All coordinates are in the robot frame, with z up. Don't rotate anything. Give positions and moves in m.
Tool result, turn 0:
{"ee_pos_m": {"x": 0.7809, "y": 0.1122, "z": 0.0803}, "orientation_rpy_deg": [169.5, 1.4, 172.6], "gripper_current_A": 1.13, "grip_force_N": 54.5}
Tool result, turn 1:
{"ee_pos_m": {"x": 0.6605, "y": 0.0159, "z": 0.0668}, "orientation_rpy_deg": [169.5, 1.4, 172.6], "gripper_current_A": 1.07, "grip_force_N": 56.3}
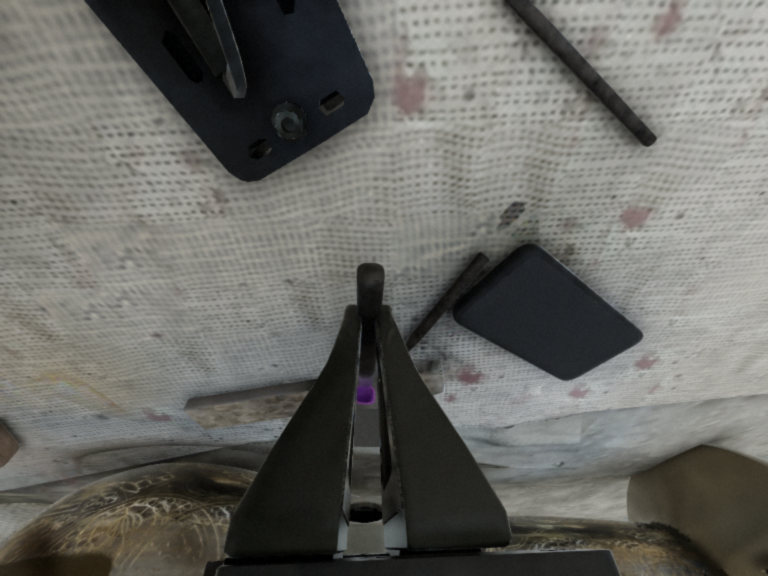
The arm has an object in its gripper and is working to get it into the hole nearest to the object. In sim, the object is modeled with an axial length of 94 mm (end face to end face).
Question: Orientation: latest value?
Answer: [169.5, 1.4, 172.6]

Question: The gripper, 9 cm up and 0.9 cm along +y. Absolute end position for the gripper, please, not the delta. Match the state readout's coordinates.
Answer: {"x": 0.6605, "y": 0.0249, "z": 0.1568}

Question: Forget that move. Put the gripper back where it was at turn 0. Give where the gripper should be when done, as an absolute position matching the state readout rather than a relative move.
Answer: {"x": 0.7809, "y": 0.1122, "z": 0.0803}
